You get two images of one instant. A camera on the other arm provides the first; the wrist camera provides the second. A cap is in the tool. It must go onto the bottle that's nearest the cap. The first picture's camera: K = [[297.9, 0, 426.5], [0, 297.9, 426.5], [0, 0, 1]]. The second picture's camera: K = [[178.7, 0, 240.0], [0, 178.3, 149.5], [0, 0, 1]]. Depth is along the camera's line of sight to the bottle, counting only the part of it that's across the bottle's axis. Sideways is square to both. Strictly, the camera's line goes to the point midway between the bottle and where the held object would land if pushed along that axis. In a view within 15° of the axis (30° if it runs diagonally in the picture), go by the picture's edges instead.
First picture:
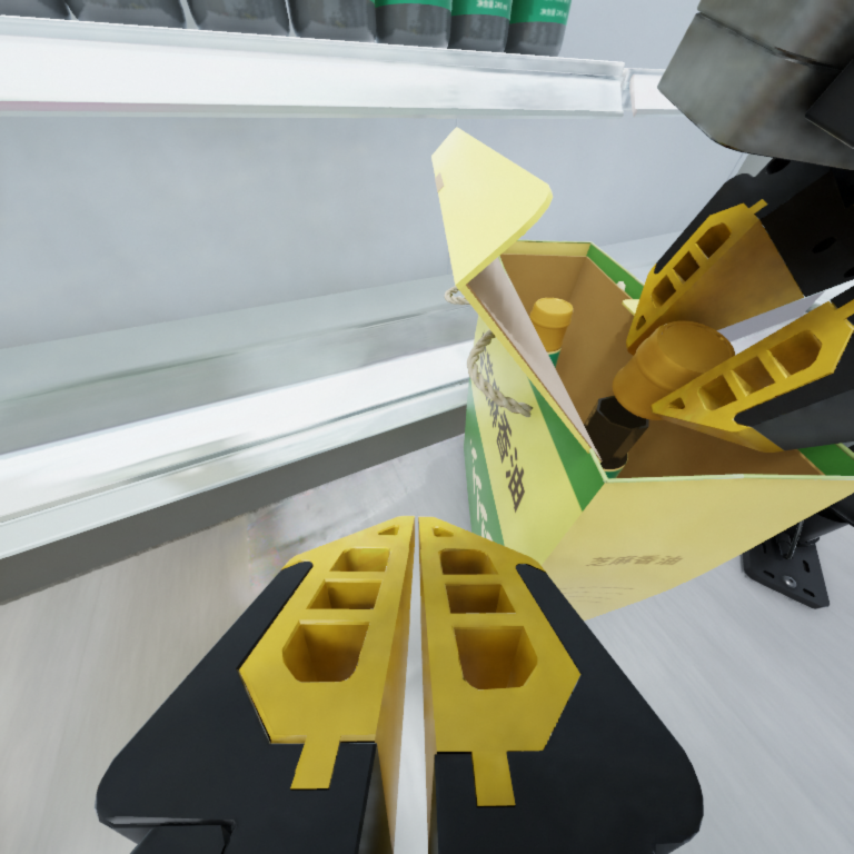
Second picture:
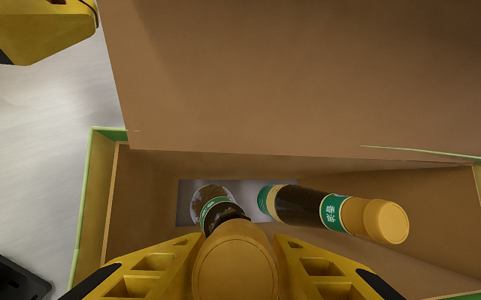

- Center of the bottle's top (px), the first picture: [623, 412]
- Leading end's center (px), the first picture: [646, 392]
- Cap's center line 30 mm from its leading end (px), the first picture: [688, 352]
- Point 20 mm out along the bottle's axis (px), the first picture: [642, 383]
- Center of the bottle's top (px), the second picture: [233, 234]
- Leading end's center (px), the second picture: [238, 251]
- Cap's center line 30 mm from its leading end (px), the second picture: [236, 276]
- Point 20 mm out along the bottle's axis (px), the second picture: [241, 244]
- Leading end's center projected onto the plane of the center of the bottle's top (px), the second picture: [232, 243]
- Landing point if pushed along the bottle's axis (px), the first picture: [632, 412]
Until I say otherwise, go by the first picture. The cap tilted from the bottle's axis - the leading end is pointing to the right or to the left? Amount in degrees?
Left, 7.7°
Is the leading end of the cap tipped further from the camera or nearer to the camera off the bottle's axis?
Further
